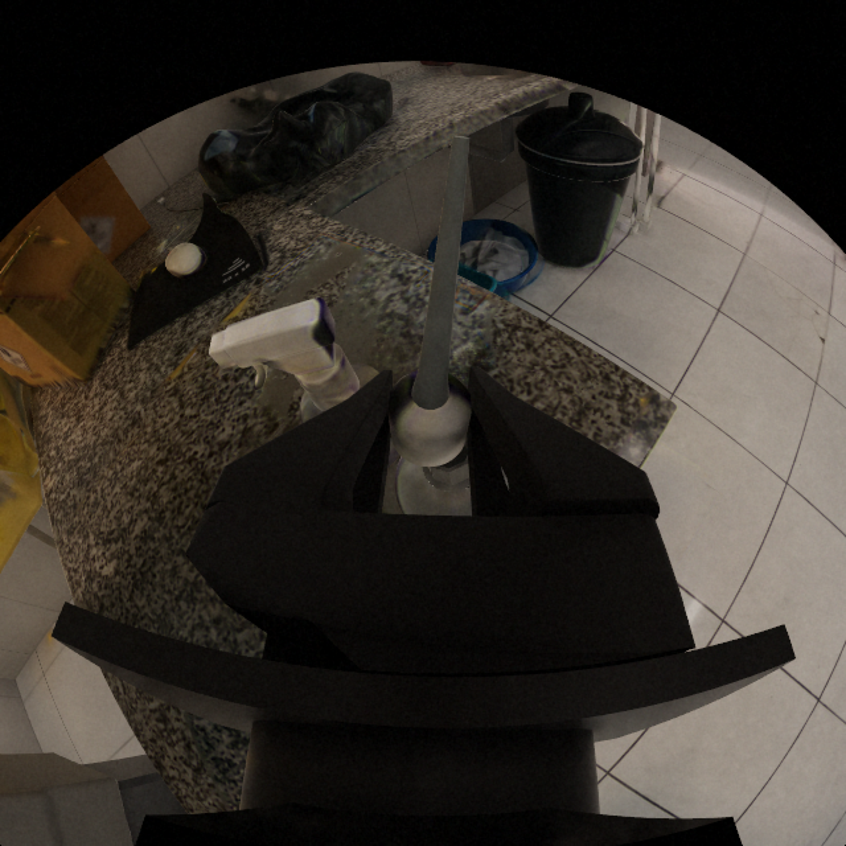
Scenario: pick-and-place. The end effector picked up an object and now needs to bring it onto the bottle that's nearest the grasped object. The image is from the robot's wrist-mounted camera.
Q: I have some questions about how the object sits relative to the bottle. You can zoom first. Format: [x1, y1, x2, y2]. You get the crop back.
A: [250, 240, 540, 530]
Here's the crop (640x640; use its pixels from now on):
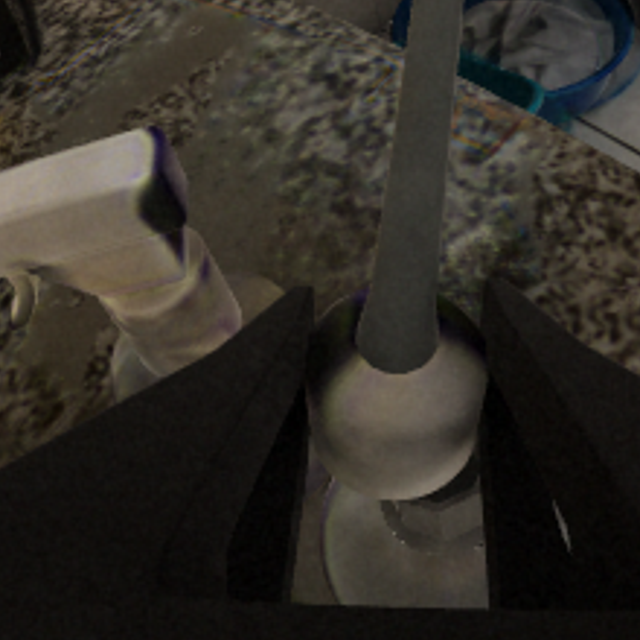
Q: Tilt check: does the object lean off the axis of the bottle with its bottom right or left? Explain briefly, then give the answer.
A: Bottom at (393, 423)
50 mm back along its center line: (404, 197)
If it were straight, that would be at (321, 209)
The difference has a component of 83.5 px right
At about 9.6 px/mm, that's 83.5 / 9.6 = 8.7 mm
Its tail end leans asin(8.7 / 50) = 10° that way, so its bottom points left
Answer: left
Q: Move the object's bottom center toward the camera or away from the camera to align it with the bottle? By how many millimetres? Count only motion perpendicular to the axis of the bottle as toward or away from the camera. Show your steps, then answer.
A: Bottom at (393, 423), bottle at (435, 455)
Gap along the axis ≈ 16.9 mm
Pushed straight on, it lands at (408, 468)
Its miss has a component of 4.7 px toward the camera
Scale that way ≈ 5.43 px/mm
Offset = 4.7 / 5.43 = 0.9 mm
Answer: 0.9 mm away
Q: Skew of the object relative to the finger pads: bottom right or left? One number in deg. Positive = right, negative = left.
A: 0
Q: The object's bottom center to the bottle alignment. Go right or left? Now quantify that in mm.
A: 5.0 mm right
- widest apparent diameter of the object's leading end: 166 px
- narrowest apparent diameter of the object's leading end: 147 px
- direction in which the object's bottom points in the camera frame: [-0.01, 0.49, 0.87]
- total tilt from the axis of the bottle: 10 degrees
